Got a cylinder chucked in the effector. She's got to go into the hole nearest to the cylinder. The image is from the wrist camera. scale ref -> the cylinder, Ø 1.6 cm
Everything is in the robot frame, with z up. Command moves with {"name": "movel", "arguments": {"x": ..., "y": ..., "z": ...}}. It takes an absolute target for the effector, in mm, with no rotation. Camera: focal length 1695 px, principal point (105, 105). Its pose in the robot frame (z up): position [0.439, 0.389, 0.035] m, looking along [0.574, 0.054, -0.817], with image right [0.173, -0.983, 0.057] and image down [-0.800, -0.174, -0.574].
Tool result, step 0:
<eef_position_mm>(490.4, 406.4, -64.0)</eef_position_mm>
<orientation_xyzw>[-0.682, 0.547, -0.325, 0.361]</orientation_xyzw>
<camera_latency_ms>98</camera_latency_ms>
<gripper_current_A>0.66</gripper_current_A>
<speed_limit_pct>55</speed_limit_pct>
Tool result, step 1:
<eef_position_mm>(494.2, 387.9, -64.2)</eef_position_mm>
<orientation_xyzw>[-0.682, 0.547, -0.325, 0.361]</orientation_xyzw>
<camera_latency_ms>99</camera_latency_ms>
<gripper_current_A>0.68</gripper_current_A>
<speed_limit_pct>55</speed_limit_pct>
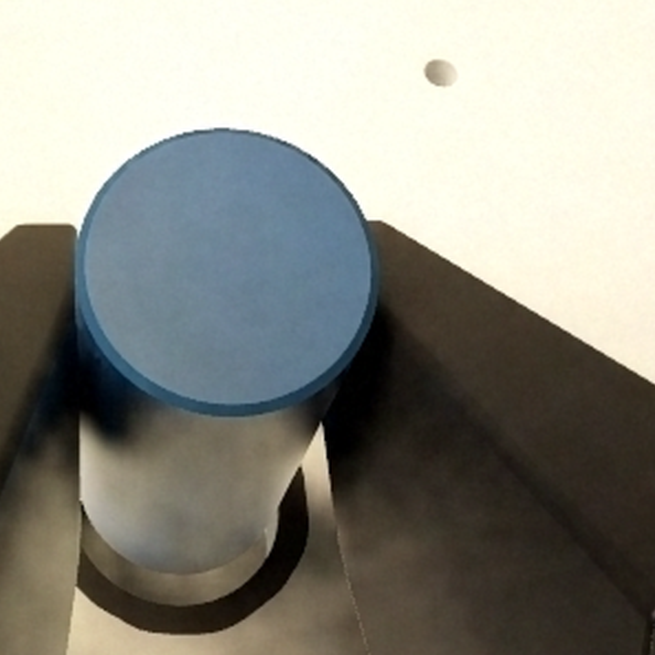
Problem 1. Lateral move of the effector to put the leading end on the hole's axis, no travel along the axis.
{"name": "movel", "arguments": {"x": 494.3, "y": 387.6, "z": -64.2}}

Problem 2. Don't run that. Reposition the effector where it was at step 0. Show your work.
Now at (494.2, 387.9, -64.2)
Move by (-3.8, 18.5, 0.2)
x: 494.2 - 3.8 = 490.4
y: 387.9 + 18.5 = 406.4
z: -64.2 + 0.2 = -64.0
Answer: {"name": "movel", "arguments": {"x": 490.4, "y": 406.4, "z": -64.0}}

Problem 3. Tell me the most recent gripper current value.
0.68 A
